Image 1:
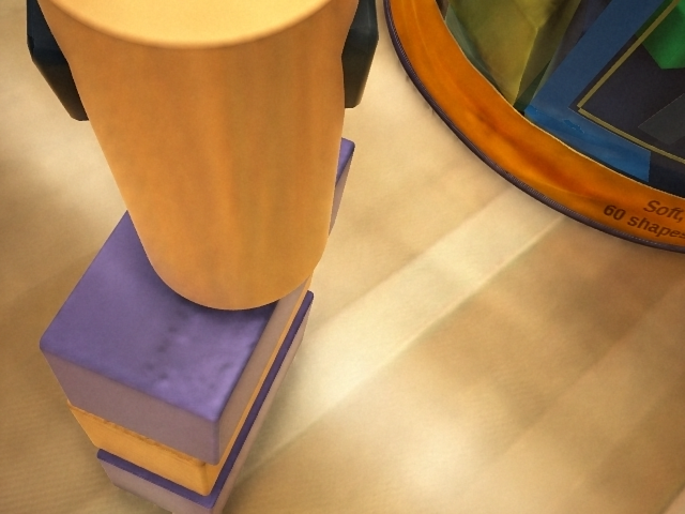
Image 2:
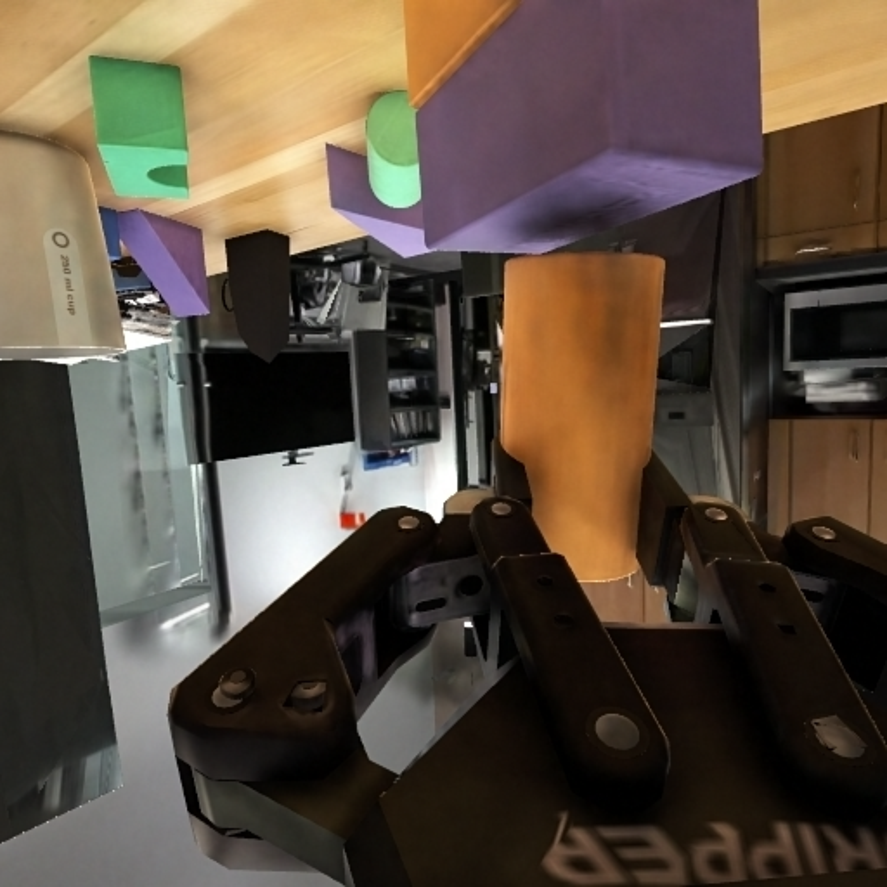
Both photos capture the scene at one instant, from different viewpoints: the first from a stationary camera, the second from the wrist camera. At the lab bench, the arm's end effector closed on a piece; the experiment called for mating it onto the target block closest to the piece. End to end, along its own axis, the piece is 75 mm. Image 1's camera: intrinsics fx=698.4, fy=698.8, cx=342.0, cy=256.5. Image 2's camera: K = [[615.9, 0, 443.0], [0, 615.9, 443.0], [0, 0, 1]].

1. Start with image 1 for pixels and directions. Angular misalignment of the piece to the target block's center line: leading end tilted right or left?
Right
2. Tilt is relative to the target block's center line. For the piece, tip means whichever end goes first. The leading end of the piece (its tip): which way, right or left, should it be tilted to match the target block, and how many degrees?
Left, 4°
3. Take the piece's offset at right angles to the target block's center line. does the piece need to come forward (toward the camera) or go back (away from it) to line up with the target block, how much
back, 3.9 mm
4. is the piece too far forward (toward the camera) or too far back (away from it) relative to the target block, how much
too far forward, 3.9 mm
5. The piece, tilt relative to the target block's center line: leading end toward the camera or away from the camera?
Away
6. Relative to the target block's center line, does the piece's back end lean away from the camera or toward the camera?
Toward
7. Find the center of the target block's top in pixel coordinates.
(214, 229)
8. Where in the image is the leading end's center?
(237, 222)
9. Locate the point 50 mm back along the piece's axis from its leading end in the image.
(215, 61)
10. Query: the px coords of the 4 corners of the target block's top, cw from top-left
(211, 82), (358, 140), (219, 422), (33, 342)
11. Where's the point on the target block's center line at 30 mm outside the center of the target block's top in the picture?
(212, 143)
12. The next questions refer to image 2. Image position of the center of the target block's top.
(565, 219)
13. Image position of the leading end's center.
(582, 260)
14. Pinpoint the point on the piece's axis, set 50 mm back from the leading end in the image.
(572, 460)
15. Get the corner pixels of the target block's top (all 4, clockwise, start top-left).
(423, 251), (612, 152), (766, 174), (539, 256)
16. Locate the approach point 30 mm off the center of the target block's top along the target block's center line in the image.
(570, 347)
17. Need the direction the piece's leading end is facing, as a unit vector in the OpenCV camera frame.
[0.01, -0.98, -0.18]
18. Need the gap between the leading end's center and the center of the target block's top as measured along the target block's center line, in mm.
9.2 mm
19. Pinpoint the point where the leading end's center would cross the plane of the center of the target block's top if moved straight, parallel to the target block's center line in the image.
(581, 222)
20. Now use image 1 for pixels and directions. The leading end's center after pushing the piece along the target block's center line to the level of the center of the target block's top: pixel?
(236, 245)
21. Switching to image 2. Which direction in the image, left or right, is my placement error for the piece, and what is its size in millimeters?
Right, 3.7 mm
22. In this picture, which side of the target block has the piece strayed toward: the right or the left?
It has strayed toward the right.
